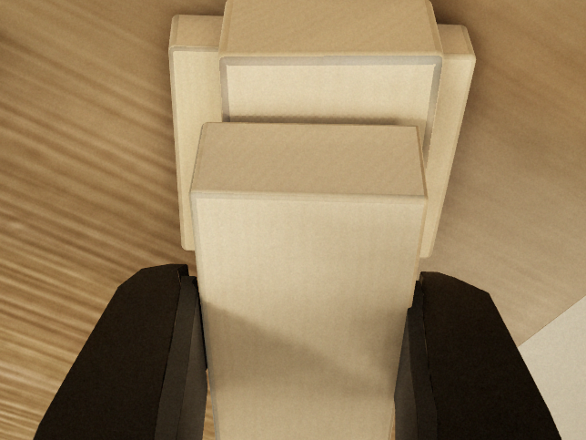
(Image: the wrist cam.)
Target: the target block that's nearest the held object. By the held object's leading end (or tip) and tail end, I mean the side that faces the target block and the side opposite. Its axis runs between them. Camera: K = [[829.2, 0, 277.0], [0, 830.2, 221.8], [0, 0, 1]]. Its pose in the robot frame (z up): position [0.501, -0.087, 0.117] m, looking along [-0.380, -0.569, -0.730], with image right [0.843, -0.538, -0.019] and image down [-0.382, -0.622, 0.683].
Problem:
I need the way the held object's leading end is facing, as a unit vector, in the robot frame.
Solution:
[0.02, 0.00, -1.00]
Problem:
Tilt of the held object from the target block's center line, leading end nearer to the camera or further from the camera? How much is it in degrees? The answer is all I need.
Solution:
Nearer, 1 degree
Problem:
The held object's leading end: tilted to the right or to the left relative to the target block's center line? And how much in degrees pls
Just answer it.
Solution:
Right, 1 degree
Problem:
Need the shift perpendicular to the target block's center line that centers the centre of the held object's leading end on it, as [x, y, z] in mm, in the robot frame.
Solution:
[6.9, 6.1, 0.0]
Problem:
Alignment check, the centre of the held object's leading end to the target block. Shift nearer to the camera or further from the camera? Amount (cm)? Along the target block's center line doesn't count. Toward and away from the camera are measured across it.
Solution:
Nearer, 0.87 cm
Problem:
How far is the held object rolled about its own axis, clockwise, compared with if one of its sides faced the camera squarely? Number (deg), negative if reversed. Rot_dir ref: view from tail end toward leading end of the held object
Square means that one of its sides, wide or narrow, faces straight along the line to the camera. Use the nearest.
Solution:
0
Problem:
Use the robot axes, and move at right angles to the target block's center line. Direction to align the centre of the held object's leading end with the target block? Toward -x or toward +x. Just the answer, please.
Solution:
+x
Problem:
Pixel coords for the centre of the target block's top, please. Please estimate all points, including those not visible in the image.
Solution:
(324, 229)
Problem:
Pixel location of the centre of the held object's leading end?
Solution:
(306, 275)
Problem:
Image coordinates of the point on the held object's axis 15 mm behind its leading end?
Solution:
(304, 351)
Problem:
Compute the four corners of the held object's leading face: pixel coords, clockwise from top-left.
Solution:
(201, 118), (419, 121), (382, 389), (224, 384)
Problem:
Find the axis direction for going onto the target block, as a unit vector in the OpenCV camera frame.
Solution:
[0.02, -0.68, 0.73]
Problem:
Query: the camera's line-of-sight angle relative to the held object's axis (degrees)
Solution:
48 degrees
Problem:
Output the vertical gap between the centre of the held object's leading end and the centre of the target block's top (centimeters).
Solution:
0.12 cm
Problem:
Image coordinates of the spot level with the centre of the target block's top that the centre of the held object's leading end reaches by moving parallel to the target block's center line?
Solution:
(305, 269)
